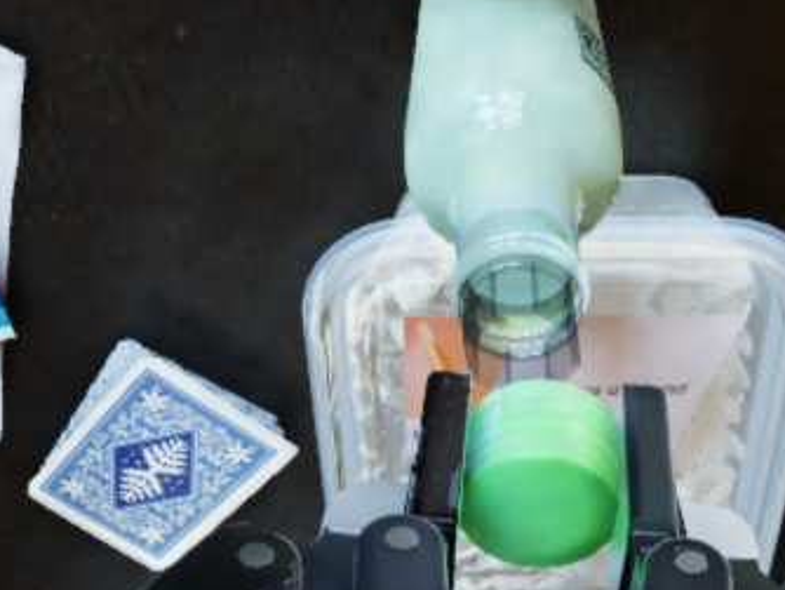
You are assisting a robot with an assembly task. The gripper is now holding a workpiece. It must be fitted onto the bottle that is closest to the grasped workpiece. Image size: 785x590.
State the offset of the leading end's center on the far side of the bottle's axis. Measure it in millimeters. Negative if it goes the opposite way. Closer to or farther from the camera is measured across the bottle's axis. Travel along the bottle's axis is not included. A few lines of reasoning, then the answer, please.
Leading end at x=542, y=438, bottle at x=522, y=354
Gap along the axis ≈ 13.7 mm
Pushed straight on, it lands at x=539, y=384
Its miss has a component of 31.3 px further from the camera
Scale that way ≈ 4.51 px/mm
Offset = 31.3 / 4.51 = 6.9 mm
So: 6.9
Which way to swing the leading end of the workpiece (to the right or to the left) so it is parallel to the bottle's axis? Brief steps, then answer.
Leading end at x=542, y=438
10 mm back along its center line: x=539, y=481
If it were straight, that would be at x=544, y=480
The difference has a component of 5.0 px to the left
At about 6.33 px/mm, that's 5.0 / 6.33 = 0.8 mm
Its back end leans asin(0.8 / 10) = 5° that way, so its leading end points to the right
So: left
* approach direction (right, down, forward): [-0.01, -0.57, 0.82]
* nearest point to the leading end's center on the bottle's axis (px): x=524, y=407
